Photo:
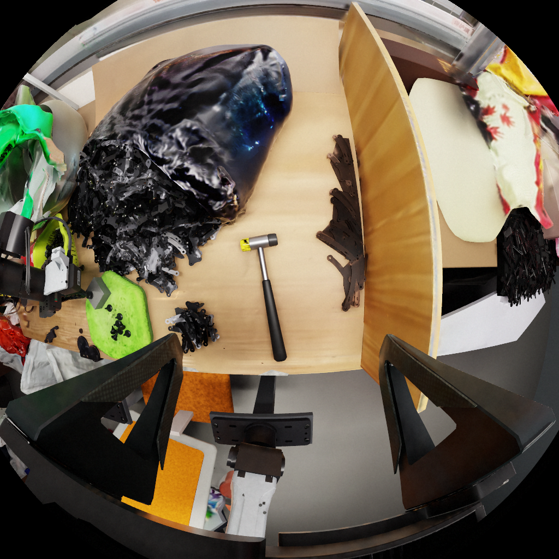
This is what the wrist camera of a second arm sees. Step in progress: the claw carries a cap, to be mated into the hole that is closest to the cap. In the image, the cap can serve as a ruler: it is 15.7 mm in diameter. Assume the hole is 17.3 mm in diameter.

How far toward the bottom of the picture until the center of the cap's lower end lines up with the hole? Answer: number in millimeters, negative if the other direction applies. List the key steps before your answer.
Leading end at [89, 295], hole at [90, 295]
Gap along the axis ≈ 4.6 mm
Pushed straight in, it lands at [90, 295]
Its miss has a component of 0.0 px toward the bottom of the picture
Scale that way ≈ 0.48 px/mm
Offset = 0.0 / 0.48 = 0.0 mm
So: 0.0
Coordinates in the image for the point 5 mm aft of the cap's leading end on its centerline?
[87, 294]
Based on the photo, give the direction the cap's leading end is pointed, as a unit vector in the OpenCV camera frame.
[-0.02, 0.29, 0.96]
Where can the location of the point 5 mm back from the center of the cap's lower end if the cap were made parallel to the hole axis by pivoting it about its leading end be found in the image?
[87, 295]
